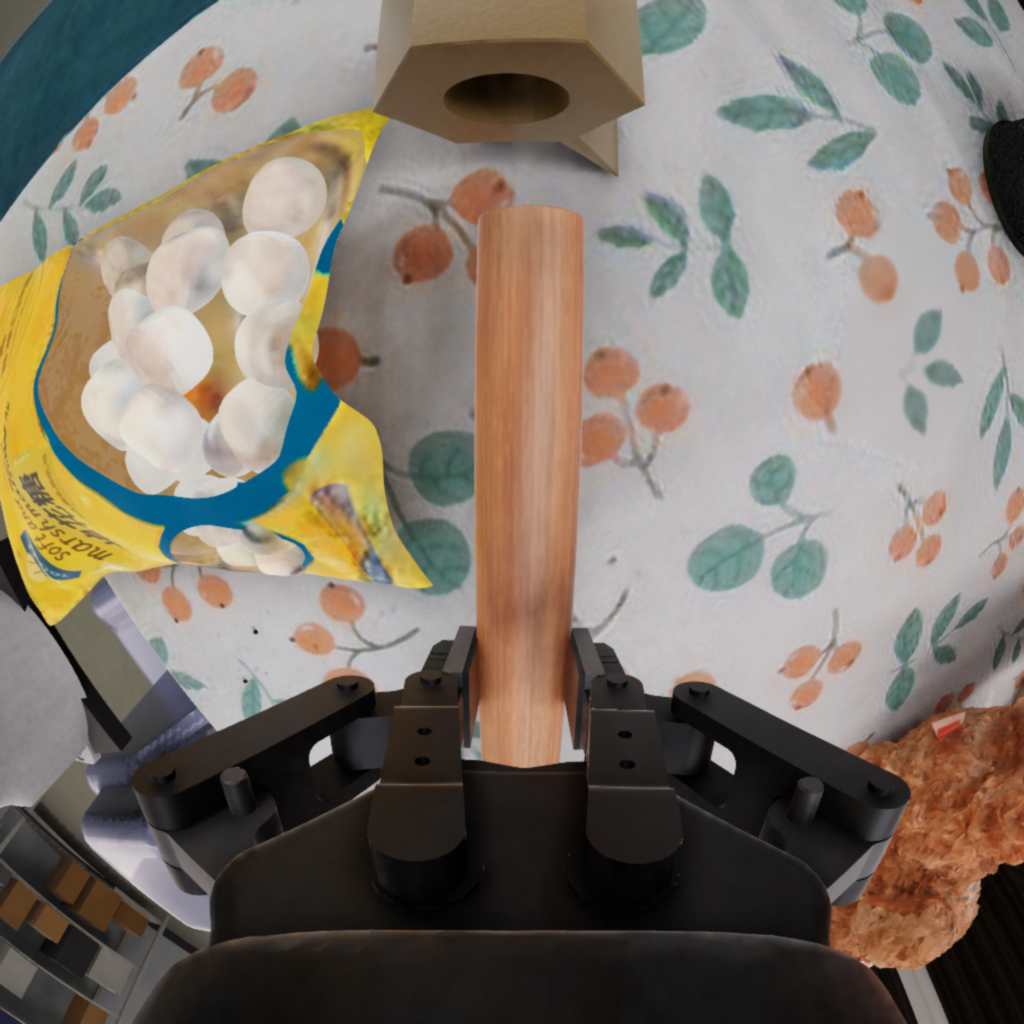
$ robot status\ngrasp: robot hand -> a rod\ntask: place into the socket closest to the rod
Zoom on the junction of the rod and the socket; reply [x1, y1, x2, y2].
[260, 70, 870, 680]
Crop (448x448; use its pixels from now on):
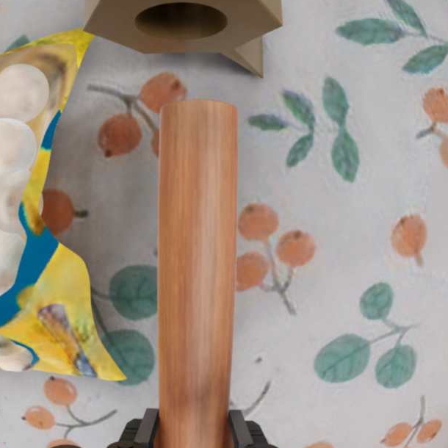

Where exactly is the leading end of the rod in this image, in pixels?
[199, 109]

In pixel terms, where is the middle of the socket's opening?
[181, 22]

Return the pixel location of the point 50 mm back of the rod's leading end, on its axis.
[198, 253]

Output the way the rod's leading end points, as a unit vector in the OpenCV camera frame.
[0.01, -0.95, -0.31]

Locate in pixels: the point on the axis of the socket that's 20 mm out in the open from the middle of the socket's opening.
[181, 72]

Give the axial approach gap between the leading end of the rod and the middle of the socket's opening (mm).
32.9 mm

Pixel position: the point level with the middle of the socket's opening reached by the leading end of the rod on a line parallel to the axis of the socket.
[199, 25]

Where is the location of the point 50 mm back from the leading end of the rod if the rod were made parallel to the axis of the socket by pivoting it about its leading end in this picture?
[198, 252]

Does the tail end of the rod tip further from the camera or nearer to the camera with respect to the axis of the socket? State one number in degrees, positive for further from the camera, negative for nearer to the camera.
-2

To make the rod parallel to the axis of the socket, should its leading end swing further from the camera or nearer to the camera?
nearer

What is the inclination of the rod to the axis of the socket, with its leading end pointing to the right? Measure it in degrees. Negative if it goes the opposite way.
0

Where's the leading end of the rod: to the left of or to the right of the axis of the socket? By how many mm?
right, 6.1 mm

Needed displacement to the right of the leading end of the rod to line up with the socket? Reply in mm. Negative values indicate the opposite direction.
-6.1

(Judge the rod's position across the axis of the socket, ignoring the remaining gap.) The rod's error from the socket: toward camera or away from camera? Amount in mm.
Away from camera, 2.5 mm.

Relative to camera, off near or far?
Far

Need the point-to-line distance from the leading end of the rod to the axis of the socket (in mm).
6.6 mm
